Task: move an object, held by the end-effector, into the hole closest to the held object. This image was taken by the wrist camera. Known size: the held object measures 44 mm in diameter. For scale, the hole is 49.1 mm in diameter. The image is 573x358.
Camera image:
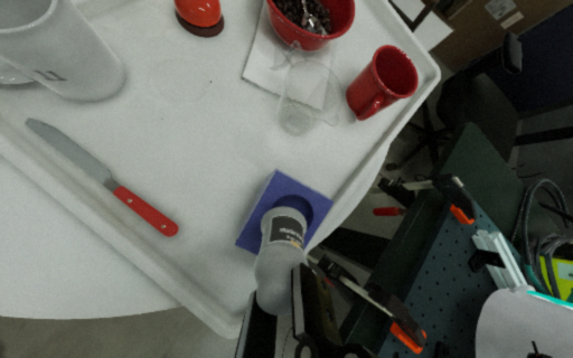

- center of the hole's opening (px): [291, 215]
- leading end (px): [283, 225]
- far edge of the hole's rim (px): [294, 235]
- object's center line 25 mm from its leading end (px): [282, 244]
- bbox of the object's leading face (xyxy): [261, 205, 306, 242]
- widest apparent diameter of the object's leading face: 46 px
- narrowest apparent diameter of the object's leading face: 36 px
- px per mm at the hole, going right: 0.9
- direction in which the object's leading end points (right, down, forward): [0.02, -0.41, 0.91]
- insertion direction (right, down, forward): [-0.06, -0.18, 0.98]

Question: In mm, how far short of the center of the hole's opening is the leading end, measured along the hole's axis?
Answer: Can't tell exactly from this far: about 7 to 27 mm. A closer look would settle it.
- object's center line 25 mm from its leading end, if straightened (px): [285, 238]
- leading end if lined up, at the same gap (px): [293, 225]
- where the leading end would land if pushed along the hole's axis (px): [282, 215]

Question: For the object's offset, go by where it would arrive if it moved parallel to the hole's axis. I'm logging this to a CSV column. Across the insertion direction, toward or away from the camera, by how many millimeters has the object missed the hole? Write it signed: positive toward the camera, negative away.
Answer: 2.2

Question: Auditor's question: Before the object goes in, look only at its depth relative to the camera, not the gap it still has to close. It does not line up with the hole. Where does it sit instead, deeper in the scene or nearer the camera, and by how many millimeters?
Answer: Nearer the camera, 2.2 mm

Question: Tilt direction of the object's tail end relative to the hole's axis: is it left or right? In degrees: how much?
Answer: 6° left

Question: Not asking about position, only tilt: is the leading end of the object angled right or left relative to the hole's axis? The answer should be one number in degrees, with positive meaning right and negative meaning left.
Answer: 6

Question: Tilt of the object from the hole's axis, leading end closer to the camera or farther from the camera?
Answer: closer

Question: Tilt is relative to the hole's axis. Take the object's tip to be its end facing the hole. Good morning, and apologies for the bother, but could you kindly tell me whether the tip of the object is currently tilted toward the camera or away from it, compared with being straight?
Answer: Toward

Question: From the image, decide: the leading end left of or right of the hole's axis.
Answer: left

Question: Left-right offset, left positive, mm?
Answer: 9.5 mm
